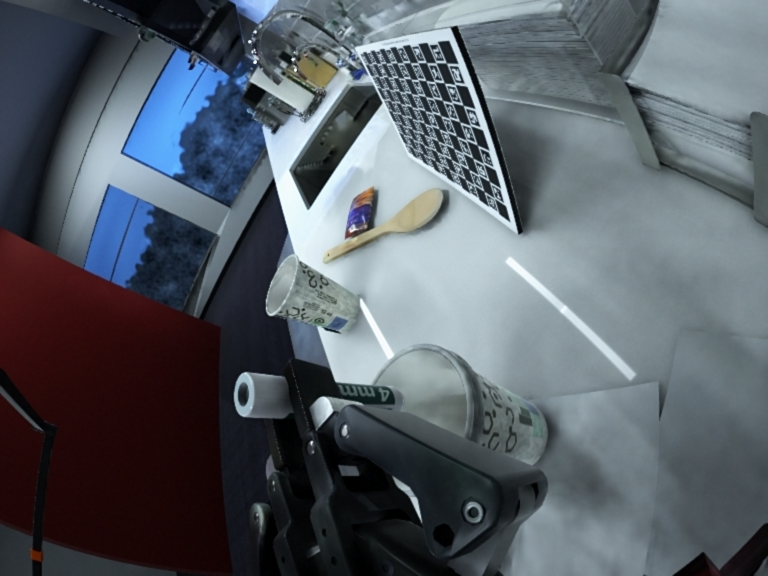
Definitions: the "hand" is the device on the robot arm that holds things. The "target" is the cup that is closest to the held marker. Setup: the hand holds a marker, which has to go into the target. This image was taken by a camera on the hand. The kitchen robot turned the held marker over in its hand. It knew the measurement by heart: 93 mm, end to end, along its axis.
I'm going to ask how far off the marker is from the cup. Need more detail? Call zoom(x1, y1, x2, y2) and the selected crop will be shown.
zoom(230, 290, 510, 570)
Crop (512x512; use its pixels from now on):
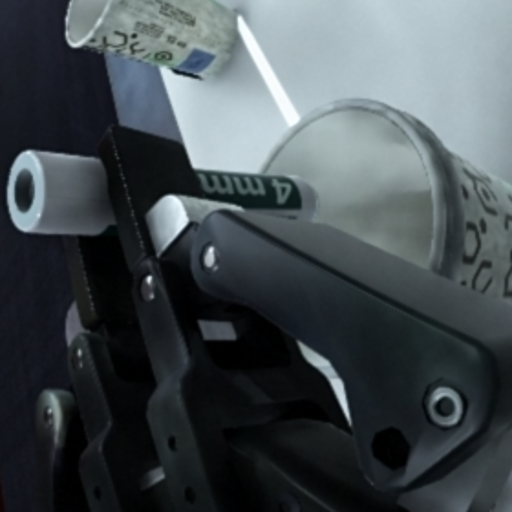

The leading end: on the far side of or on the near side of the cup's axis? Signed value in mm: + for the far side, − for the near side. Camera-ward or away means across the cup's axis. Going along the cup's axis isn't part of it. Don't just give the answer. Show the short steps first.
Leading end at (300, 204), cup at (322, 234)
Gap along the axis ≈ 7.6 mm
Pushed straight in, it lands at (317, 208)
Its miss has a component of 10.3 px to the far side
Scale that way ≈ 2.2 px/mm
Offset = 10.3 / 2.2 = 4.7 mm
=> 4.7

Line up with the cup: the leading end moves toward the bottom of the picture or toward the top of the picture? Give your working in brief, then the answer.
Leading end at (300, 204), cup at (322, 234)
Gap along the axis ≈ 7.6 mm
Pushed straight in, it lands at (317, 208)
Its miss has a component of 24.4 px toward the top of the picture
Scale that way ≈ 3.17 px/mm
Offset = 24.4 / 3.17 = 7.7 mm
=> down

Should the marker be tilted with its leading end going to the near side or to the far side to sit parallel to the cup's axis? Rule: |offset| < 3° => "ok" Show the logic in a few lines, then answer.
If it were straight, the marker would be seen about 49° from end-on
It's seen about 39° from end-on
Its tail end leans 49 - 39 = 10° to the near side, so its leading end points to the far side
=> near side

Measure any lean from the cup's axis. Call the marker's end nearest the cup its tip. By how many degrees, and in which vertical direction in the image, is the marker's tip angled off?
9° up

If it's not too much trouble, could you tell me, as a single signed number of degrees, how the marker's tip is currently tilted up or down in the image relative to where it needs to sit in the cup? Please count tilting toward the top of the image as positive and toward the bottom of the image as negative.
+9°

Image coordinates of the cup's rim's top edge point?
(351, 105)

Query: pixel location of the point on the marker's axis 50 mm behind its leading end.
(174, 201)

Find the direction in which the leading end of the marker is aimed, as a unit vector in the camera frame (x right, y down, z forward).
[0.65, 0.24, 0.72]

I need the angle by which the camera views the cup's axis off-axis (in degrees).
46°

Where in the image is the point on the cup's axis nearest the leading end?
(304, 231)

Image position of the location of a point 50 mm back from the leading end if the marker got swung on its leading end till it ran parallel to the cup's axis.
(160, 168)
